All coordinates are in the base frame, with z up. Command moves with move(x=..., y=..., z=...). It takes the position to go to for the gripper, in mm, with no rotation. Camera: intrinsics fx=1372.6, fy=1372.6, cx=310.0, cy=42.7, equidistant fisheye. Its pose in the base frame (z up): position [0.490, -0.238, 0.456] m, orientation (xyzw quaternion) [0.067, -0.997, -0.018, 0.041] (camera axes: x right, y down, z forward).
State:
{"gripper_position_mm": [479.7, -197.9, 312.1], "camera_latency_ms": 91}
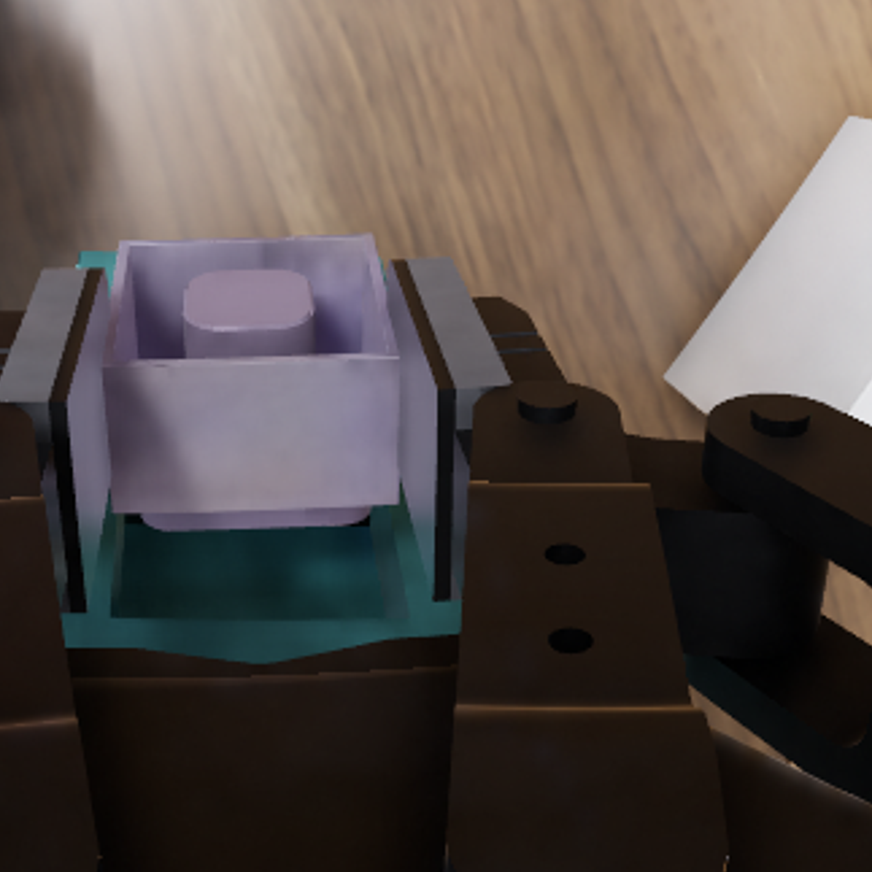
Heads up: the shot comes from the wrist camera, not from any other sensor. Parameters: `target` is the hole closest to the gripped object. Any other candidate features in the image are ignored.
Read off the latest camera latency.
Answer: 91 ms
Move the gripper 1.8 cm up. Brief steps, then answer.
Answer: Now at [479.7, -197.9, 312.1]
Move by [0.0, 0.0, 18.0]
x: 479.7 + 0.0 = 479.7
y: -197.9 + 0.0 = -197.9
z: 312.1 + 18.0 = 330.1
=> move(x=479.7, y=-197.9, z=330.1)
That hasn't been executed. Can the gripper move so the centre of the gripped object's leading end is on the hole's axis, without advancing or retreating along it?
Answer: move(x=479.3, y=-198.7, z=309.6)
